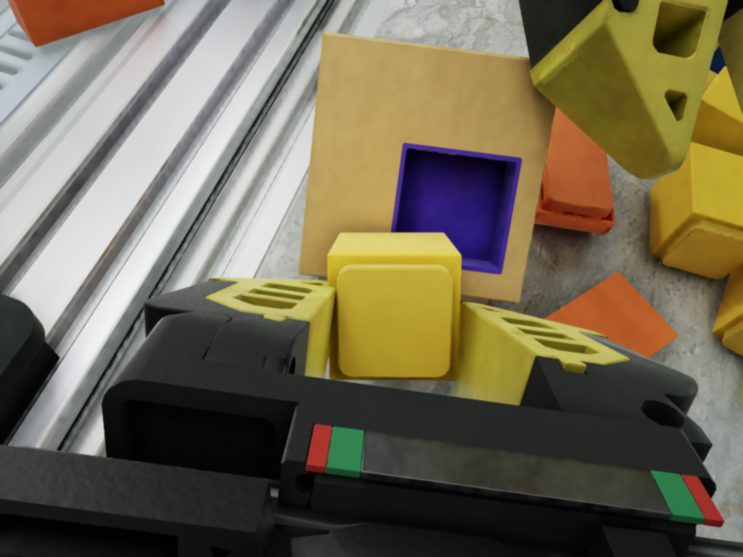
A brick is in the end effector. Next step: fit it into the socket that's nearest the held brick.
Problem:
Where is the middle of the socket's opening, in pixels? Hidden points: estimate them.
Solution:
(453, 210)
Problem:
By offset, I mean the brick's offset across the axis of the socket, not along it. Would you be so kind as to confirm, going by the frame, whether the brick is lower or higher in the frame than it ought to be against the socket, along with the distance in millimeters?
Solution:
Lower, 22.4 mm
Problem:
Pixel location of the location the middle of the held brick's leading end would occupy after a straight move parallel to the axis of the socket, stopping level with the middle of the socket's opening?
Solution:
(391, 282)
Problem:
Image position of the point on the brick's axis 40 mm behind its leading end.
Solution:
(394, 320)
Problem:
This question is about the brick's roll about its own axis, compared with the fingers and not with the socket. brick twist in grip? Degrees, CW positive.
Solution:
-8.3°
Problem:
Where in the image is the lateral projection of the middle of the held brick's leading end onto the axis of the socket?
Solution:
(454, 210)
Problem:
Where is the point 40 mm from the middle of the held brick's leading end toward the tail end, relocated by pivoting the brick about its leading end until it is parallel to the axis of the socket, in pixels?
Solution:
(390, 320)
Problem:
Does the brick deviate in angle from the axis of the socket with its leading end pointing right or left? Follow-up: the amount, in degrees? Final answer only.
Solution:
left, 1.1°
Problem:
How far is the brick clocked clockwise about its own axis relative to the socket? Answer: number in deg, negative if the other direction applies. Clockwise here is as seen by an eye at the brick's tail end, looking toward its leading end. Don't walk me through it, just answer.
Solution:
-7.3
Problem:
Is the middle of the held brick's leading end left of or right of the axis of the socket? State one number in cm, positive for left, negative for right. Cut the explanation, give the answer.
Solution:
1.83
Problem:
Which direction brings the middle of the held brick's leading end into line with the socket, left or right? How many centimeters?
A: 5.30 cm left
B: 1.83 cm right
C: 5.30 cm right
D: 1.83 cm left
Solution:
B
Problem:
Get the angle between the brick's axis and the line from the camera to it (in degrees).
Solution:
12.5°
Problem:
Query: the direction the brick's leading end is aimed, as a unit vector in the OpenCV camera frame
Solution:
[0.02, -0.21, 0.98]
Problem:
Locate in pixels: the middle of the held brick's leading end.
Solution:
(391, 284)
